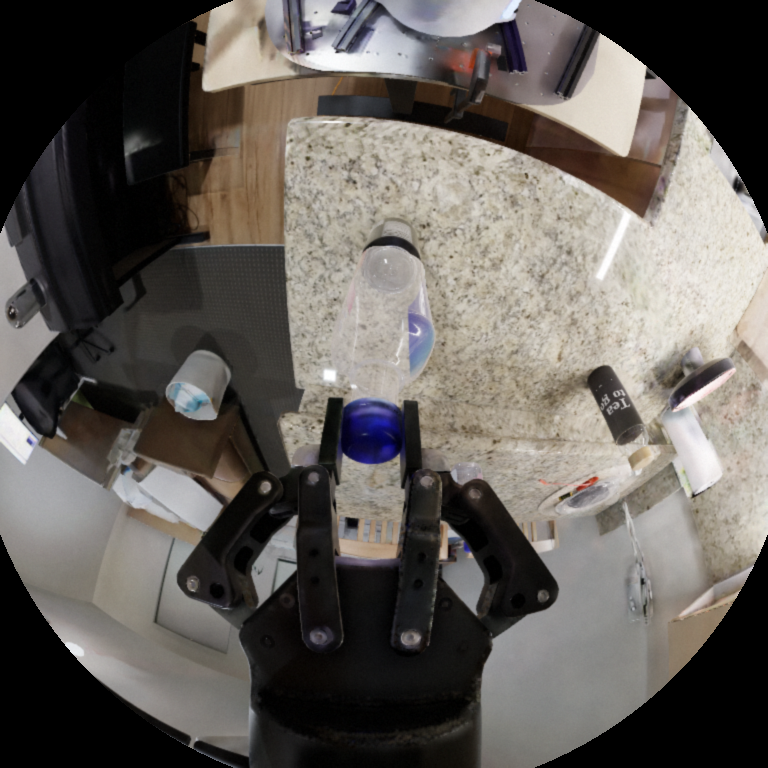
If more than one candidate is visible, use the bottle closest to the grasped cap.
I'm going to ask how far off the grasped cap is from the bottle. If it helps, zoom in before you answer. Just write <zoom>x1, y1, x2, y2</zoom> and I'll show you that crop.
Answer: <zoom>310, 350, 430, 470</zoom>
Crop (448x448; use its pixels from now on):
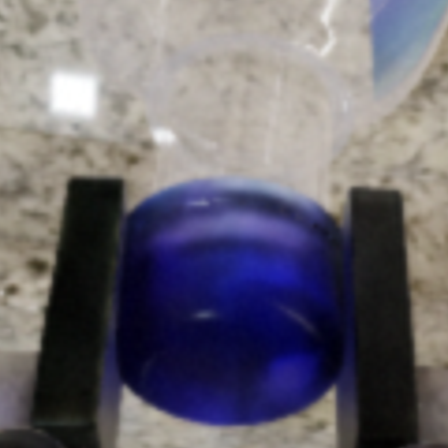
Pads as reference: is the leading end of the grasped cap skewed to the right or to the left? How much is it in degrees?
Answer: 0°
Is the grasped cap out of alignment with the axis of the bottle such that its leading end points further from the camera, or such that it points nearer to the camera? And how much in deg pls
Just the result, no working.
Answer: 0°
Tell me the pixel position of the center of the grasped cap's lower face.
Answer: (231, 251)
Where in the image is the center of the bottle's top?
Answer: (238, 219)
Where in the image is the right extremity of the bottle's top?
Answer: (329, 229)
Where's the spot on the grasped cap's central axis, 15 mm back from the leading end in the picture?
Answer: (228, 345)
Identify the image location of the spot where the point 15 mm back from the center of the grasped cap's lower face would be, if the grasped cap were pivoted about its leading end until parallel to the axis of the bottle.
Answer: (221, 345)
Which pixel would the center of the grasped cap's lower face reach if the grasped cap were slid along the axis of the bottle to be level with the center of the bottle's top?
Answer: (235, 210)
